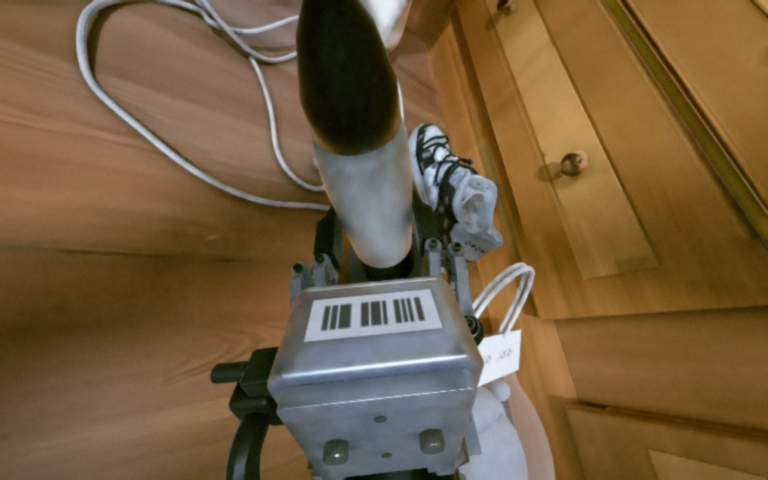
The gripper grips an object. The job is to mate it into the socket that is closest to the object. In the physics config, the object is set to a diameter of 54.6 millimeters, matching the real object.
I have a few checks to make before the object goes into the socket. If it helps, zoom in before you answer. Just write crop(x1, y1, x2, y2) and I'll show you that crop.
crop(170, 30, 510, 370)
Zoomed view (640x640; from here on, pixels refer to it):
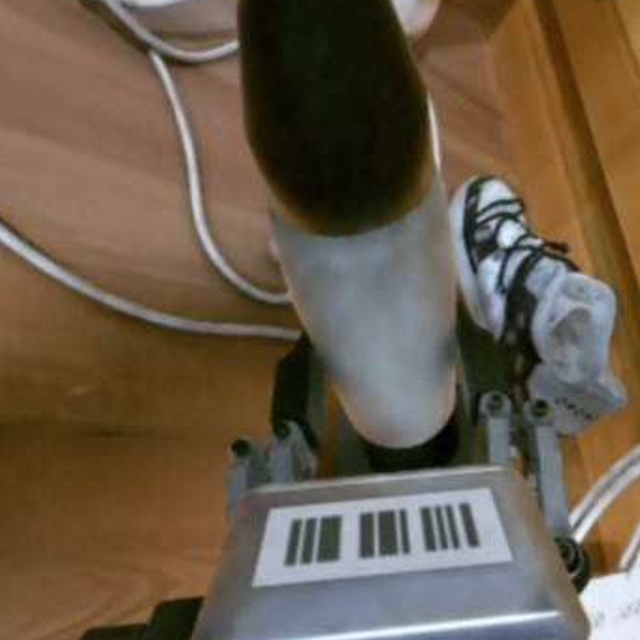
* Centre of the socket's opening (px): (408, 433)
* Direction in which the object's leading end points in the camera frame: [0.10, 0.46, 0.88]
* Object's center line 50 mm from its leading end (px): (388, 344)
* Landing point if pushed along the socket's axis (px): (405, 424)

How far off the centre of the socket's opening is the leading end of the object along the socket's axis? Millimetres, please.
Hard to tell at this size: about 8 to 34 mm. A closer look would settle it.
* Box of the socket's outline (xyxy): [358, 389, 459, 482]
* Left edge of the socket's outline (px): (359, 444)
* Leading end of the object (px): (400, 400)
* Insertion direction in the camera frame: [0.10, 0.48, 0.87]
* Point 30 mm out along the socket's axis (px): (403, 409)

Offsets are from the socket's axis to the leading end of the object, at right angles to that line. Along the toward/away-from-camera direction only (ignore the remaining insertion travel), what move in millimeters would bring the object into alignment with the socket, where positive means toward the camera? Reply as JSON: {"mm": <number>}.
{"mm": 5.7}

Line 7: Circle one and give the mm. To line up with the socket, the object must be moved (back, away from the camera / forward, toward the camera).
Forward, toward the camera, 5.7 mm
